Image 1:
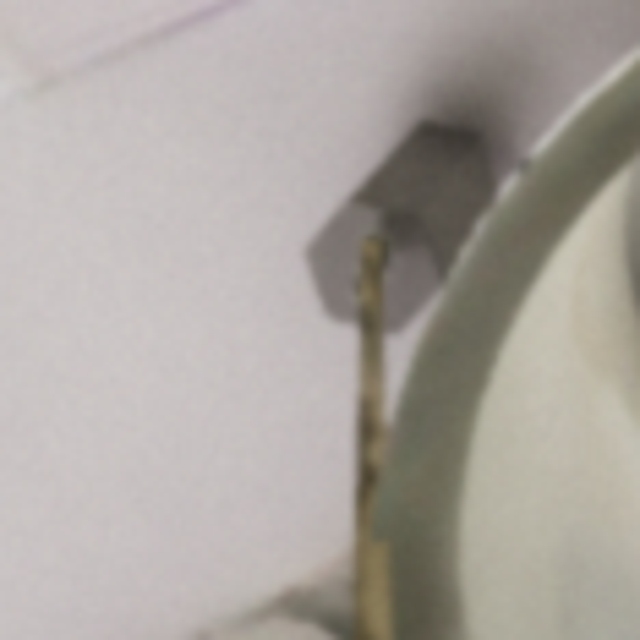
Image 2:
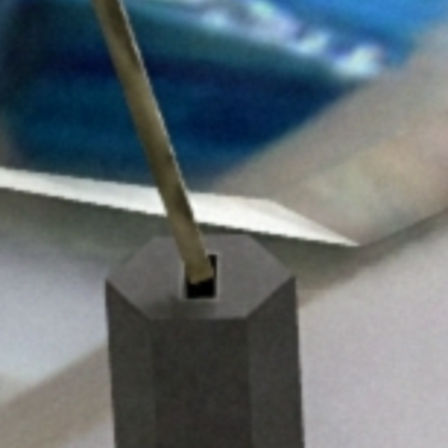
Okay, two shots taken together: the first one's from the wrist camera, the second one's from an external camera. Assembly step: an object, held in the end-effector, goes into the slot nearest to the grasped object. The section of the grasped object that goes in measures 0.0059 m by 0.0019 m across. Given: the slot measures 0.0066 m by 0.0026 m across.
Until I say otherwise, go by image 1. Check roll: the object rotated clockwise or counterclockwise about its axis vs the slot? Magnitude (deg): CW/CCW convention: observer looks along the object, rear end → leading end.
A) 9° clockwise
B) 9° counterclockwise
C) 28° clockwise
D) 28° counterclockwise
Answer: B
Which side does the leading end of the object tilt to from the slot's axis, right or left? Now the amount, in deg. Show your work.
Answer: Leading end at (371, 245)
50 mm back along its center line: (370, 545)
If it were straight, that would be at (190, 478)
The difference has a component of 172.0 px right
At about 14.91 px/mm, that's 172.0 / 14.91 = 11.5 mm
Its rear end leans asin(11.5 / 50) = 13° that way, so its leading end points left
Final answer: Left, 13°
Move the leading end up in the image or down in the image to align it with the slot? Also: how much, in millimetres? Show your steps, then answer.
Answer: Leading end at (371, 245), slot at (372, 268)
Gap along the axis ≈ 1.7 mm
Pushed straight in, it lands at (374, 240)
Its miss has a component of 28.3 px up in the image
Scale that way ≈ 9.49 px/mm
Offset = 28.3 / 9.49 = 3.0 mm
Final answer: Down, 3.0 mm
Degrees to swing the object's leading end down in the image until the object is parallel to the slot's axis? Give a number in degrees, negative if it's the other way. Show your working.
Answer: Leading end at (371, 245)
50 mm back along its center line: (370, 545)
If it were straight, that would be at (190, 478)
The difference has a component of 63.0 px down in the image
At about 14.41 px/mm, that's 63.0 / 14.41 = 4.4 mm
Its rear end leans asin(4.4 / 50) = 5° that way, so its leading end points up in the image
Final answer: 5
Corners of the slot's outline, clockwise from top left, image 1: (365, 235), (390, 241), (379, 302), (354, 295)
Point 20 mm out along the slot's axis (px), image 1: (319, 341)
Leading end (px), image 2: (201, 277)
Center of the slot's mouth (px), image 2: (199, 276)
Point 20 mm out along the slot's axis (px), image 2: (186, 56)
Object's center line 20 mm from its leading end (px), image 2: (127, 59)
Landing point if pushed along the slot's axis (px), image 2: (202, 295)
